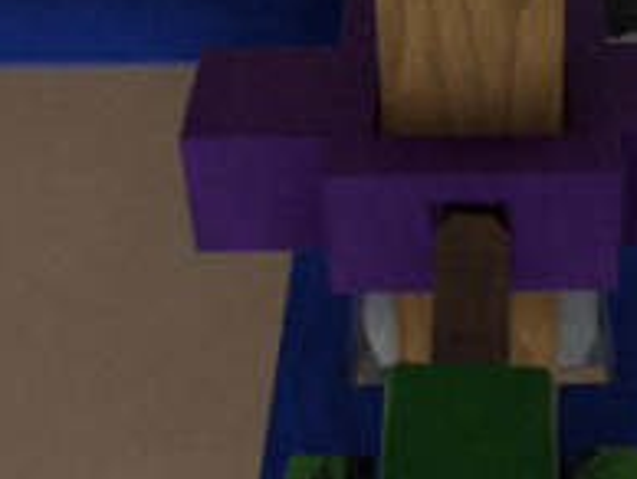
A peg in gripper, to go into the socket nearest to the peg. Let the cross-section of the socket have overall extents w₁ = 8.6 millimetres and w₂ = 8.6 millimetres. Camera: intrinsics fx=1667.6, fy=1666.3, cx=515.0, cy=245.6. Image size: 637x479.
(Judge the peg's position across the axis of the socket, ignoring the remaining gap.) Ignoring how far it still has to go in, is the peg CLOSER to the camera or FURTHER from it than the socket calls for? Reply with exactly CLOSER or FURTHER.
CLOSER

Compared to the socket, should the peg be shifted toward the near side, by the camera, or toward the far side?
Toward the far side, 10.5 mm.

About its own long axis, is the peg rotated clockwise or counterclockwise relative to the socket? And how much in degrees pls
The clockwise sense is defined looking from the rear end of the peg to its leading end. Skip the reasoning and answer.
3° clockwise

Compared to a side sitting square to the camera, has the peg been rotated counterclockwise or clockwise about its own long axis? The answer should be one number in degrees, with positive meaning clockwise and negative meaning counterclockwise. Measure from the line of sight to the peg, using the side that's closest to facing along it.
1

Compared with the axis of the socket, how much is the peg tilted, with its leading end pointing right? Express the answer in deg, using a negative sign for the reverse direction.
0

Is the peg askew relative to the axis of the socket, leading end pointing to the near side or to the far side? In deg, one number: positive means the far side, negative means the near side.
-3

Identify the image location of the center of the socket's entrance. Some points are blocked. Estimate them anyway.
(473, 235)

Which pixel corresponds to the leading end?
(471, 231)

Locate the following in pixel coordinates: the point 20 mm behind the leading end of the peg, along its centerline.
(469, 355)

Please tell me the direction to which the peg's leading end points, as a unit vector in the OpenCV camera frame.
[-0.01, -0.64, 0.77]

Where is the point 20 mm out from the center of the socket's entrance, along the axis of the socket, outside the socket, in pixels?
(473, 342)

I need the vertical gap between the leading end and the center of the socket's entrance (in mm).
13.2

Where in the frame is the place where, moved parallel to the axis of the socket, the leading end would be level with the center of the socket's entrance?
(471, 164)

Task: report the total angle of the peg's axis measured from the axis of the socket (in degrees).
3
